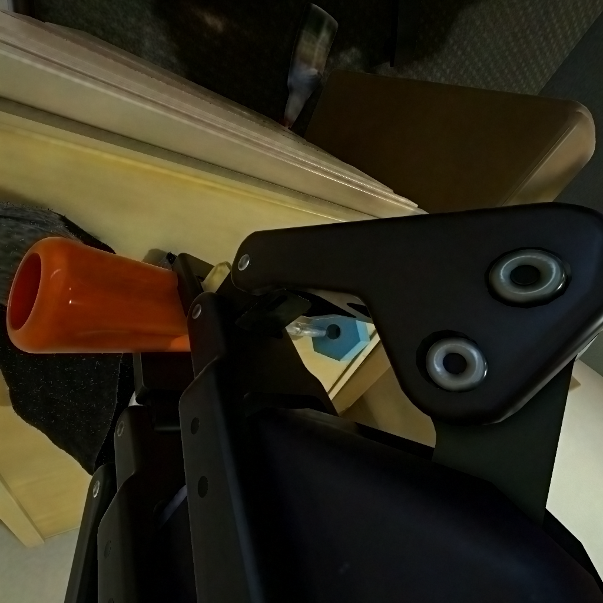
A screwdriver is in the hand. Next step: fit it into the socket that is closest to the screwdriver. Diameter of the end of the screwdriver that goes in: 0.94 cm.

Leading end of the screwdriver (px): (328, 332)
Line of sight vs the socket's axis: 23.1°
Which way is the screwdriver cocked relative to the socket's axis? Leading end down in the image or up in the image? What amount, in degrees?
Down, 0.4°
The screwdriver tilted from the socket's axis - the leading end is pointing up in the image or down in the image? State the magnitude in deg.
Down, 0.4°
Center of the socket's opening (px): (333, 331)
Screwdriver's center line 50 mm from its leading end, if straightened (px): (300, 329)
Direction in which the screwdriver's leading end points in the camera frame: [0.49, 0.16, 0.86]
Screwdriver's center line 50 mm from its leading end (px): (300, 329)
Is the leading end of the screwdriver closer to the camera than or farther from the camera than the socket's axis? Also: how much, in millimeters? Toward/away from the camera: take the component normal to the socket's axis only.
Farther, 4.1 mm
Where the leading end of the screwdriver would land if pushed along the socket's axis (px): (328, 333)
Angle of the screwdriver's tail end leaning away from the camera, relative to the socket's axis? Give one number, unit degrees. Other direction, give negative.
-0.6
